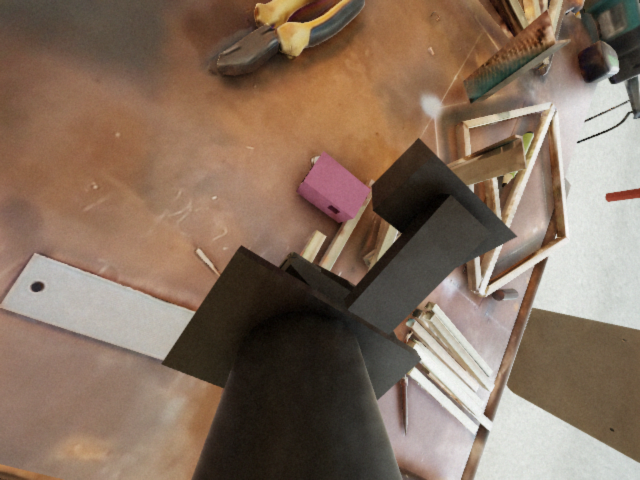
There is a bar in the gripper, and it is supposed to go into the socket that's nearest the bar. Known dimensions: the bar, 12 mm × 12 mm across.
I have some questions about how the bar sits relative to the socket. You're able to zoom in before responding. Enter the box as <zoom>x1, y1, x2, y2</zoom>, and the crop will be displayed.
<zoom>260, 200, 360, 300</zoom>
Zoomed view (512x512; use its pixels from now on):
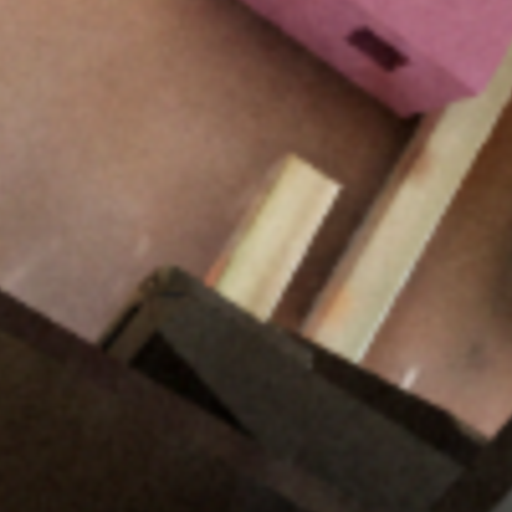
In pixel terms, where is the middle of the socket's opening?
[376, 49]
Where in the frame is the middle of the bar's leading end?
[305, 176]
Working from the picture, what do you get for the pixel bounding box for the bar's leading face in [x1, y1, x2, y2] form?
[269, 153, 341, 198]
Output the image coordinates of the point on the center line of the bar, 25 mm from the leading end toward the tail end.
[244, 284]
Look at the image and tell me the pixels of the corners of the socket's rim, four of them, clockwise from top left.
[341, 37], [364, 24], [413, 62], [388, 72]
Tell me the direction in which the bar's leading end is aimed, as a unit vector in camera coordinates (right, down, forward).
[0.46, -0.82, 0.33]
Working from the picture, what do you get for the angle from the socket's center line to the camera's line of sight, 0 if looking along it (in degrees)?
69 degrees
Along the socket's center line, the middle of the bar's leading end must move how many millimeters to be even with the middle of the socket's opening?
31.3 mm
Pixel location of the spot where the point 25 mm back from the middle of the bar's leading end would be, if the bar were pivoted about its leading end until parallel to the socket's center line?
[239, 284]
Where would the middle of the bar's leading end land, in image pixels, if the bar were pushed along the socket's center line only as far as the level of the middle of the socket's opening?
[382, 49]
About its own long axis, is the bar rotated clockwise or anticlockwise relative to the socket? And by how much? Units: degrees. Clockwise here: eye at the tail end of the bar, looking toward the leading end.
Hard to tell from this view: somewhere between 30 degrees clockwise and 9 degrees anticlockwise. I'd look again from closer, or from another side.
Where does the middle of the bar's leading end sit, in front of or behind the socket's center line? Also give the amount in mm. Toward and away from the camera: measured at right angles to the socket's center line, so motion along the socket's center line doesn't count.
Unclear from this view: probably between 9.0 mm in front and 4.0 mm behind. I'd look again from closer, or from another side.
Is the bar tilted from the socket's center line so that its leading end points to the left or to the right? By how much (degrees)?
Left, 2 degrees
